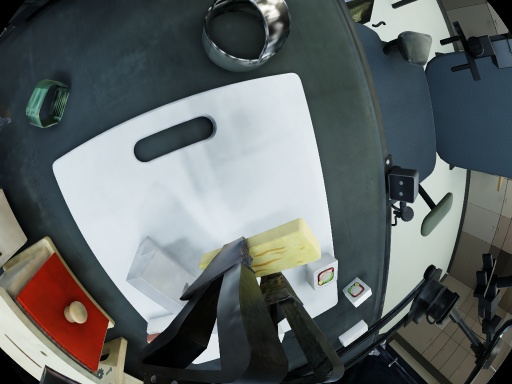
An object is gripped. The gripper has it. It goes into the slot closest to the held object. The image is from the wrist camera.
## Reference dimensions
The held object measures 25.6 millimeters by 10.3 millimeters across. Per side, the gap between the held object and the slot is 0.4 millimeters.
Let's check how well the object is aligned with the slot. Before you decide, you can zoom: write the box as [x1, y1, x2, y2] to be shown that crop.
[120, 134, 370, 384]
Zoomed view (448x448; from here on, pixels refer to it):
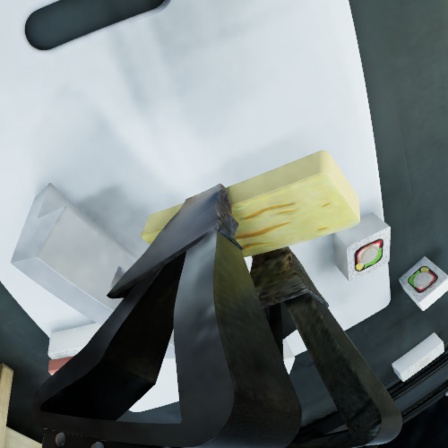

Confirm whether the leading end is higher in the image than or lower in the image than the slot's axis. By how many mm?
Higher, 17.6 mm
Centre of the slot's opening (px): [136, 291]
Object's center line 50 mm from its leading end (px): [272, 212]
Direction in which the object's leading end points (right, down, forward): [-0.81, 0.41, 0.43]
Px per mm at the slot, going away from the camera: 1.7
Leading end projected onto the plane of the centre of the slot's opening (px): [122, 254]
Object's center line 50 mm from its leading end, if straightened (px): [271, 213]
